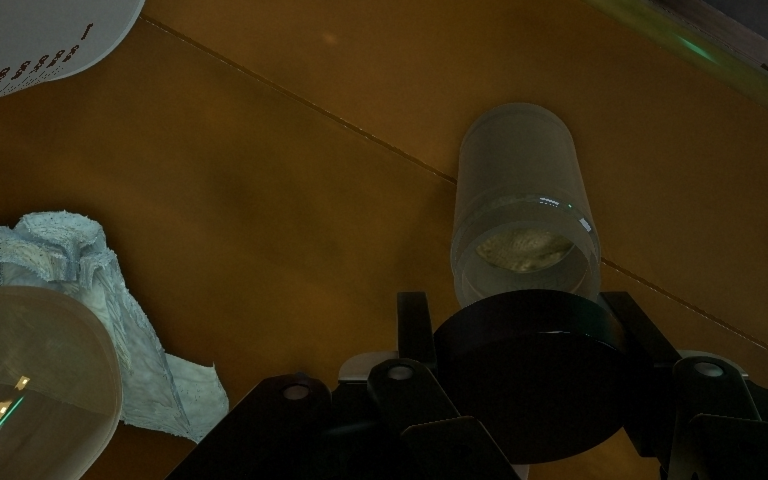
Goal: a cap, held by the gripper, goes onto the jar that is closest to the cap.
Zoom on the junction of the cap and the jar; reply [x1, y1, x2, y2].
[340, 80, 740, 480]
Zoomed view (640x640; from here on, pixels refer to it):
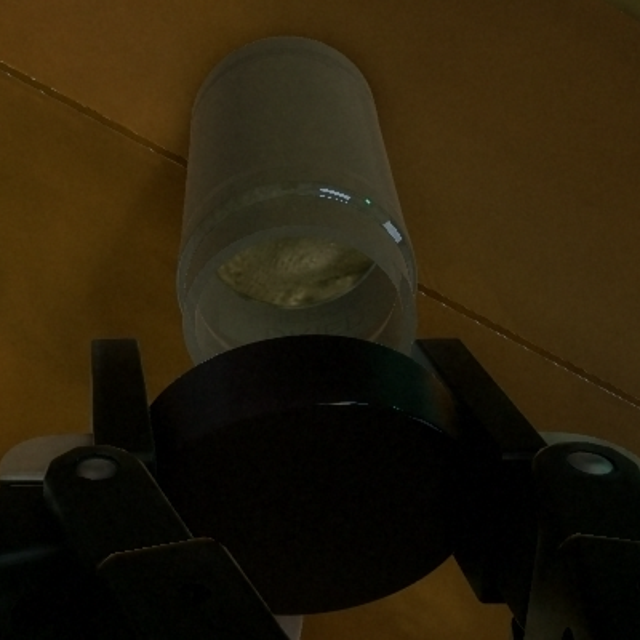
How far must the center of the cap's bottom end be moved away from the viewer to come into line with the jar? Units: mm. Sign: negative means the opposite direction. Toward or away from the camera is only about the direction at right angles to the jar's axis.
4
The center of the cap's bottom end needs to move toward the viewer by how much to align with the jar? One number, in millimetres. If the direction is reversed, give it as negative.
-4
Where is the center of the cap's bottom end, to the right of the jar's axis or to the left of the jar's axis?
Left
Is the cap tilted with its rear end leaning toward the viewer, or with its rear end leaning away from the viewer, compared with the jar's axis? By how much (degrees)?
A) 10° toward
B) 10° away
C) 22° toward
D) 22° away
B
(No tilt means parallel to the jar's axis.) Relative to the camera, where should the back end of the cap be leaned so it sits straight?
Toward the camera
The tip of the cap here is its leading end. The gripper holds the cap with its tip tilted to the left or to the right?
The tip is tilted to the left.
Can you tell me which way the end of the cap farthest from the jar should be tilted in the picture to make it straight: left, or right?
Left
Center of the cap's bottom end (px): [292, 449]
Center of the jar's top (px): [297, 325]
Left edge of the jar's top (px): [182, 332]
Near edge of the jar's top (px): [290, 224]
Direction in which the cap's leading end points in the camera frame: [0.00, -0.63, 0.77]
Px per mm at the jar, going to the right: 6.1
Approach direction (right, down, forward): [0.13, -0.50, 0.85]
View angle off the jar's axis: 34°
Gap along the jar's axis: 37 mm
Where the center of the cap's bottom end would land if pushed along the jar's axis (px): [283, 305]
